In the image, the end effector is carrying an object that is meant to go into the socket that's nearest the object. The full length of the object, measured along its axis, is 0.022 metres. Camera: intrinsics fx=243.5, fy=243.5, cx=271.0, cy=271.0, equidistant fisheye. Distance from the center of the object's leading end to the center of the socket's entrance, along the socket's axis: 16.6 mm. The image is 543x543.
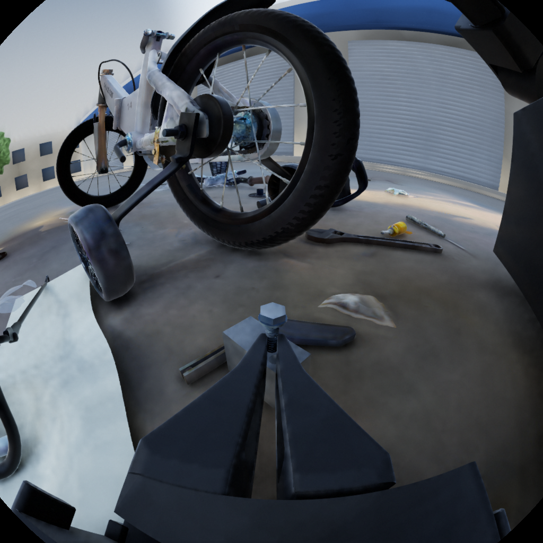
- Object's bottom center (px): [271, 348]
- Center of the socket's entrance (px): [275, 359]
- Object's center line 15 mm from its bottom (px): [272, 323]
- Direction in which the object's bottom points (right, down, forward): [-0.02, 0.89, 0.45]
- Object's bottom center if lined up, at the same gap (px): [275, 336]
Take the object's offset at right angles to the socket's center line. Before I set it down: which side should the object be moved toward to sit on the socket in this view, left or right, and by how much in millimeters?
Right, 1.6 millimeters
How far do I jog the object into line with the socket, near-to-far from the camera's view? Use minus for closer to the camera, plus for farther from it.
+8.1 mm
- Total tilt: 1.0°
